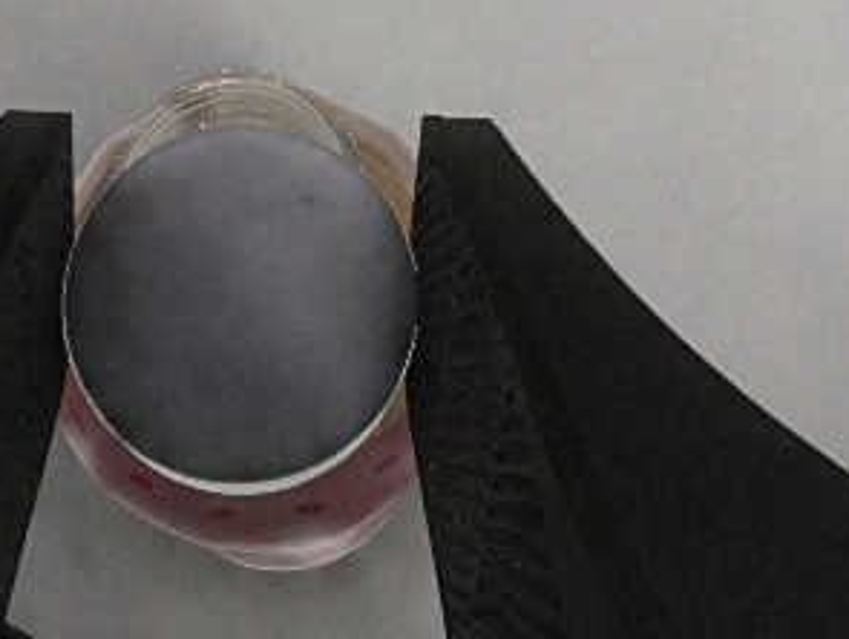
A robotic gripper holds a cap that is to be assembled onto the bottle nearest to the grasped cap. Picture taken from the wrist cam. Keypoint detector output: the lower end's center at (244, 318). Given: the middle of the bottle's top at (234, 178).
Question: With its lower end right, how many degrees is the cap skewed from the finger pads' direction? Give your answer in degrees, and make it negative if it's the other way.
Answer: +2
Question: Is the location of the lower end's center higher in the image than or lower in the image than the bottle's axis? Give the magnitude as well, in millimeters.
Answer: lower, 16 mm
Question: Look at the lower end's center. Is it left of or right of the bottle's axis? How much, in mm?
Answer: right, 2 mm
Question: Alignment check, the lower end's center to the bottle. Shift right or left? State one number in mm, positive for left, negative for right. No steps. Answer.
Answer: +2
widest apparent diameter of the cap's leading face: 335 px
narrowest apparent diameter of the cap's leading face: 326 px
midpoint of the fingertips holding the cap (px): (246, 200)
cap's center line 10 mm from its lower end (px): (241, 296)
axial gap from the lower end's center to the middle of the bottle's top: 9 mm
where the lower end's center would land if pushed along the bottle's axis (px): (249, 336)
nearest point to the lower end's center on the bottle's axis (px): (228, 151)
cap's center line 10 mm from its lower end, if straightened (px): (238, 297)
